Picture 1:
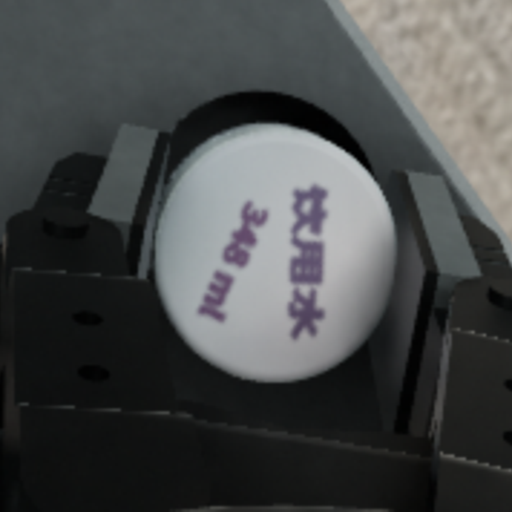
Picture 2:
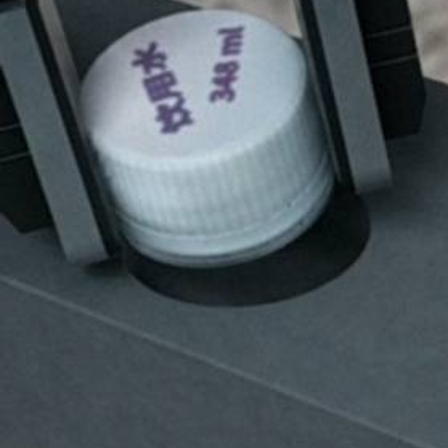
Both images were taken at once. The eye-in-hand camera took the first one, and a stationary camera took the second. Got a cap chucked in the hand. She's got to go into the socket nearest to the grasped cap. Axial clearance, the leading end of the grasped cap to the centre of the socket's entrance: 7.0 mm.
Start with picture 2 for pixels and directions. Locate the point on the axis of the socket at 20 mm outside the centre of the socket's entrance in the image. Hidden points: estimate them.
(230, 107)
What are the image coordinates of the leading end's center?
(223, 184)
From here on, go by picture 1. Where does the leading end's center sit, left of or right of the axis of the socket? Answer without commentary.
Right
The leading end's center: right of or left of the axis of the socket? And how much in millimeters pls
1.7 mm right
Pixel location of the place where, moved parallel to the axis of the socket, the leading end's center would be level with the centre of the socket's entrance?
(271, 229)
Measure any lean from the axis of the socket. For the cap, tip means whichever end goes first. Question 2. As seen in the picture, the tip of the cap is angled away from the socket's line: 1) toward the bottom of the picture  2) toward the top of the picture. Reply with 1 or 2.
1
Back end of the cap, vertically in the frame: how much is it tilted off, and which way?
8.0°, up
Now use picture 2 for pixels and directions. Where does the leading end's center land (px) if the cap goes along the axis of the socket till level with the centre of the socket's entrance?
(228, 226)
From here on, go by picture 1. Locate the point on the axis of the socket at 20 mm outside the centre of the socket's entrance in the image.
(242, 244)
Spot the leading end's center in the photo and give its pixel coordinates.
(266, 239)
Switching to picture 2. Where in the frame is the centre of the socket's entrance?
(245, 230)
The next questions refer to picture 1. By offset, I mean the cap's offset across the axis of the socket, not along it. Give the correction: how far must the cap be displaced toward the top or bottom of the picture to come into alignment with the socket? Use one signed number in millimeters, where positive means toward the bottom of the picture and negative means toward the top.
-2.1 mm
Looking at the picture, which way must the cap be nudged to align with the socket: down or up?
Up
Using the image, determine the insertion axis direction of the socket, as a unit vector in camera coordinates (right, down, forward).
[0.07, 0.04, 1.00]
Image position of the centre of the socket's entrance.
(258, 214)
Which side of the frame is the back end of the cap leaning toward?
Right
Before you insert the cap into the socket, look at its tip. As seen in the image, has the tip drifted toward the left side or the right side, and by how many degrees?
The left side, 8.5 degrees
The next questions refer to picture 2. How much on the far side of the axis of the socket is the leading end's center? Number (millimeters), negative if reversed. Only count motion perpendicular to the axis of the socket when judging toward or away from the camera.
1.6
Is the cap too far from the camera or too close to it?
Too far from the camera, by 1.6 mm.
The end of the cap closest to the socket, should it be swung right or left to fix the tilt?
It should be swung left.
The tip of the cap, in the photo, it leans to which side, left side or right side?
right
